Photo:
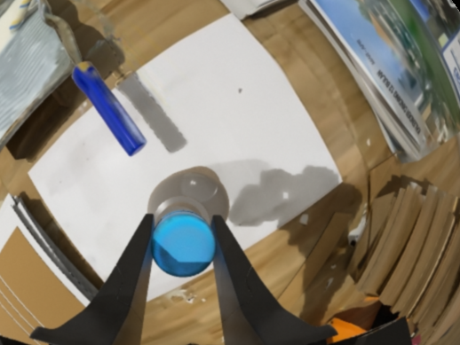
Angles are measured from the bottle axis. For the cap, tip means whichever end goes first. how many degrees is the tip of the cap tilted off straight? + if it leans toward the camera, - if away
-11°
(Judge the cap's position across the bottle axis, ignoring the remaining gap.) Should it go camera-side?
Yes.
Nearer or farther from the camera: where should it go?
nearer
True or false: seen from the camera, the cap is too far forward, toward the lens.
False
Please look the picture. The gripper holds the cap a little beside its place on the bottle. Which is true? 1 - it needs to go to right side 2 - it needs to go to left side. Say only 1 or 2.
2
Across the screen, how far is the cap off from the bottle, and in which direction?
3.9 mm to the right
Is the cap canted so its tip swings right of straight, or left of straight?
Left
